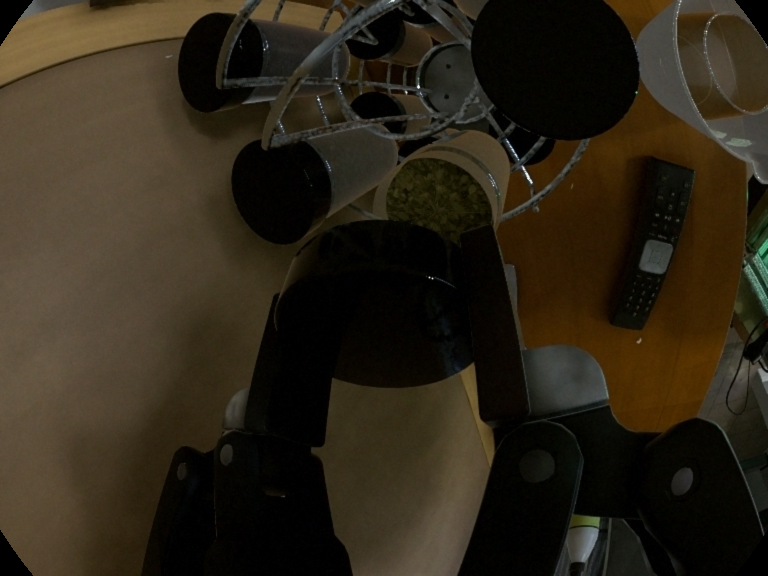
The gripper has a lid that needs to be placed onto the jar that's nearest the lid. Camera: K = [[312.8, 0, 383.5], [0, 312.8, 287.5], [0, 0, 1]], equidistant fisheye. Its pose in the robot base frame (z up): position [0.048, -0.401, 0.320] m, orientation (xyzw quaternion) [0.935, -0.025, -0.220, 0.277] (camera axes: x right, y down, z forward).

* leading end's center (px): (383, 299)
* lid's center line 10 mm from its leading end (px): (380, 334)
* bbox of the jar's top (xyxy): [386, 157, 491, 260]
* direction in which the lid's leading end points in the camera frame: [0.07, -0.74, 0.67]

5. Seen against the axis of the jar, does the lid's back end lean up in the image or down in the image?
down

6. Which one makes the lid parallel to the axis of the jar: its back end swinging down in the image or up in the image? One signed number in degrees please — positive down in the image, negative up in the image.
-12

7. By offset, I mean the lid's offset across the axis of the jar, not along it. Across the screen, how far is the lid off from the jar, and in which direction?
0.6 mm to the left

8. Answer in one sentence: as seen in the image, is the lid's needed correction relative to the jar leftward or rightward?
Its needed correction is rightward.

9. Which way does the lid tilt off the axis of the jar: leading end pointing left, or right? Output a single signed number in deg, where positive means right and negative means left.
-19

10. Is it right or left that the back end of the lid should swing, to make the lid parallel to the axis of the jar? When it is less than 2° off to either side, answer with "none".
left

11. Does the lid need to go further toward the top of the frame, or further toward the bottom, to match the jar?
Further toward the top

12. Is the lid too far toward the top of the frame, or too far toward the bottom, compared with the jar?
Too far toward the bottom

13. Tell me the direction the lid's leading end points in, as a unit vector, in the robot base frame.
[-0.28, 0.27, -0.92]

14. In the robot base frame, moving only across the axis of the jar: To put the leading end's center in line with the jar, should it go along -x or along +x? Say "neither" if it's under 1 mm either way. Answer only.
+x

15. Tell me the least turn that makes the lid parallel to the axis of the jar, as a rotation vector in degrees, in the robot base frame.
[-16, -16, 0]

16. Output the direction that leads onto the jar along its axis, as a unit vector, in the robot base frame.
[0.00, 0.00, -1.00]

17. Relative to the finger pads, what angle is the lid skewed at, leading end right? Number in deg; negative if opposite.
-1
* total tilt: 23°
